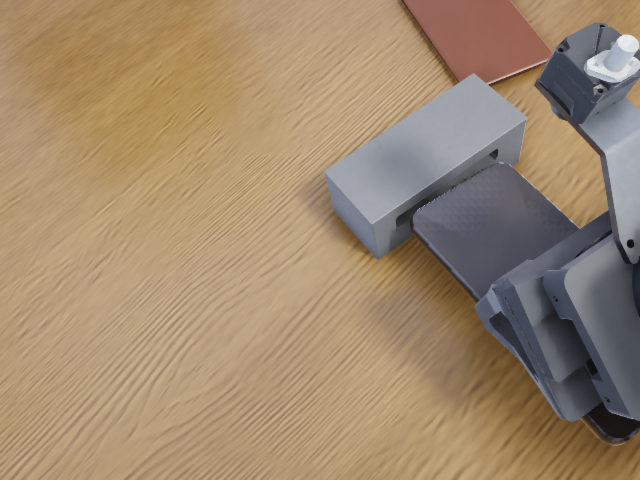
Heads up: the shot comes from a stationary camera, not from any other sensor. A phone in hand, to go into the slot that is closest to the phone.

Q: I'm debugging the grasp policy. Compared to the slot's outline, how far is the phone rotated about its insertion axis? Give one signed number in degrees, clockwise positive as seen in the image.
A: 6°

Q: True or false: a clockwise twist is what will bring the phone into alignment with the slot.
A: False

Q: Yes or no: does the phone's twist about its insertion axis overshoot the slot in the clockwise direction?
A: Yes

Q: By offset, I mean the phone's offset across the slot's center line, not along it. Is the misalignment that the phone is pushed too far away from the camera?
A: No

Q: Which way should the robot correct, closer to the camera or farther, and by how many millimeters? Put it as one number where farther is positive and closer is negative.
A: +5.0 mm

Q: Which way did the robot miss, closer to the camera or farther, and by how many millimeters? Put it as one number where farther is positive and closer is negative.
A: -5.0 mm

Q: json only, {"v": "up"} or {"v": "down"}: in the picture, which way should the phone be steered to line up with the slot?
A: {"v": "down"}

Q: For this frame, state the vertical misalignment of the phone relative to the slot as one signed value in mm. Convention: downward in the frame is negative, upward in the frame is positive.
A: +1.5 mm

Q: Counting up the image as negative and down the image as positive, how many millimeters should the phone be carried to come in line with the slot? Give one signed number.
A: +1.5 mm
